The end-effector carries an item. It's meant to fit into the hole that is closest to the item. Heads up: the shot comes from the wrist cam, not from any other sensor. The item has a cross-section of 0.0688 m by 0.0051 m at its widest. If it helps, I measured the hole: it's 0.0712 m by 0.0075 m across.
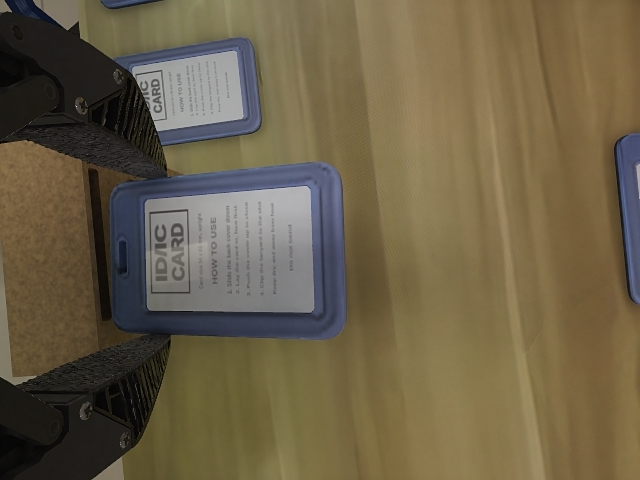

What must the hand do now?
Tilt the item's tail end 3° toward the top of the picture and 12° further from the camera, pivoting on its leading end. Shift the item 6.7 mm toward the top of the picture. Then push it straight in.
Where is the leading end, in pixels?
x=113, y=257
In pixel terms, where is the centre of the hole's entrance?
x=99, y=244
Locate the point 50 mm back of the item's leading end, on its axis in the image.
x=206, y=254
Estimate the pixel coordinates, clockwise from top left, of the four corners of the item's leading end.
x=107, y=192, x=116, y=193, x=118, y=322, x=110, y=323
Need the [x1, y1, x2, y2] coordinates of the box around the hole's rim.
[87, 166, 111, 322]
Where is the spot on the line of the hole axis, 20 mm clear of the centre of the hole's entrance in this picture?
x=140, y=239
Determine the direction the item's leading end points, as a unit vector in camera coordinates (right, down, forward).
[-0.95, 0.04, 0.31]
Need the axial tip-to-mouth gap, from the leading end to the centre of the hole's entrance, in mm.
5.8 mm
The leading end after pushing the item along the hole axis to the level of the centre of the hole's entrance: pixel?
x=101, y=258
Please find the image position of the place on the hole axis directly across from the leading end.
x=111, y=243
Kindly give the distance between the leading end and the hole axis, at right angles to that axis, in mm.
6.7 mm
